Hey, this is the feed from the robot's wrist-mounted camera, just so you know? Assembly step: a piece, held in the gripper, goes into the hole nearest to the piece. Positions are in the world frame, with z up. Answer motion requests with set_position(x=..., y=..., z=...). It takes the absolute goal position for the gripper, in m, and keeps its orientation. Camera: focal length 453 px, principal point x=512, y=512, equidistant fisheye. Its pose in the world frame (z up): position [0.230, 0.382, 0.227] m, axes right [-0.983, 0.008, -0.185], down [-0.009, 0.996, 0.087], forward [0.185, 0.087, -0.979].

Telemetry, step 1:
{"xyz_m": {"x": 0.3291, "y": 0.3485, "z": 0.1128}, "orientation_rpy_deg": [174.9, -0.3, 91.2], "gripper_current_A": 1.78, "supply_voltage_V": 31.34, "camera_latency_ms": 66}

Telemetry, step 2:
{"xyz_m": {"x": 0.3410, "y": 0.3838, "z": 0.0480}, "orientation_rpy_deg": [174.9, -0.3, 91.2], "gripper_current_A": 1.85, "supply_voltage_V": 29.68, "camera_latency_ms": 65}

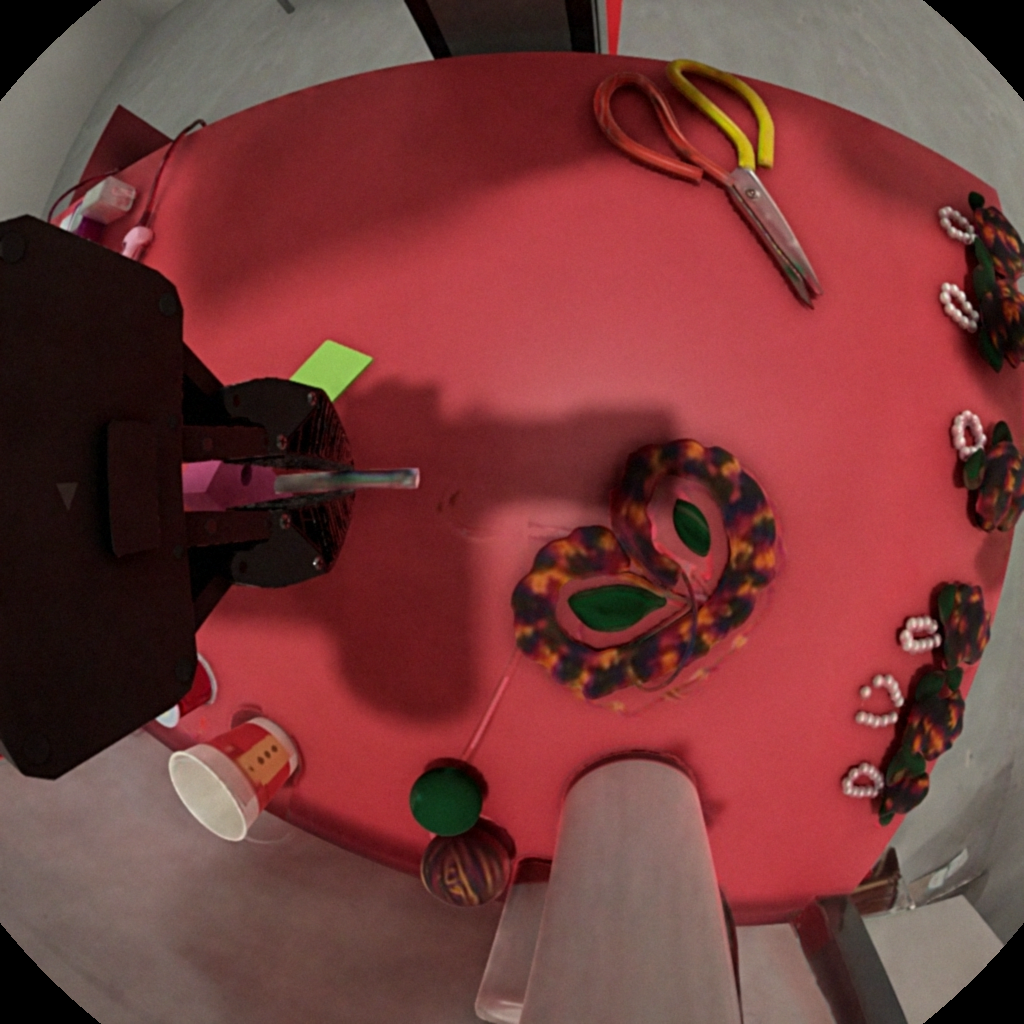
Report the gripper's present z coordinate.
0.0480 m
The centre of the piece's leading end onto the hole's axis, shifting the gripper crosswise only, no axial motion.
set_position(x=0.3410, y=0.3784, z=0.0463)
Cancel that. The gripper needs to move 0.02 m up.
set_position(x=0.3410, y=0.3838, z=0.0680)
